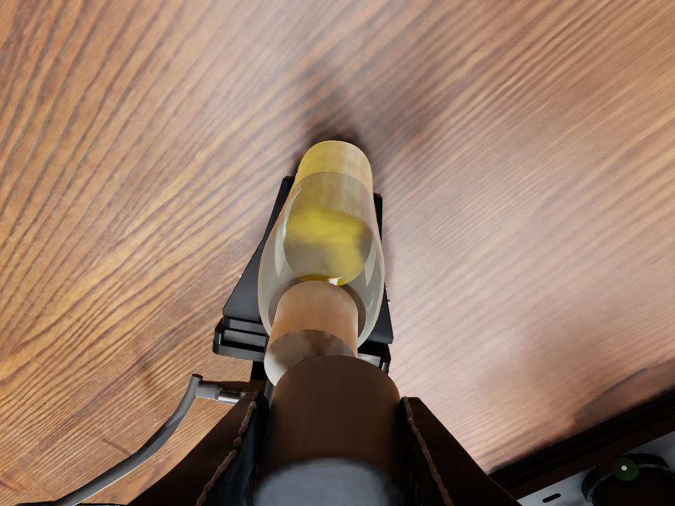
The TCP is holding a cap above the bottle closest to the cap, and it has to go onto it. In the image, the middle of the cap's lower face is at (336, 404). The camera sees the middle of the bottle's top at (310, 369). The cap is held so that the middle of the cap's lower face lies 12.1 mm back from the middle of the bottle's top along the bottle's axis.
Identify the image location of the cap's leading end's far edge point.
(331, 447)
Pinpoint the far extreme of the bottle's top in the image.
(307, 403)
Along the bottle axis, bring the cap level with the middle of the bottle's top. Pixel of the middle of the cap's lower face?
(337, 370)
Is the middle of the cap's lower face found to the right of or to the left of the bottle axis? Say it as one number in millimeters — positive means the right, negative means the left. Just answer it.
+7.7
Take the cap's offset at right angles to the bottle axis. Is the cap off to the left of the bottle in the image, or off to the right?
It's off to the right.
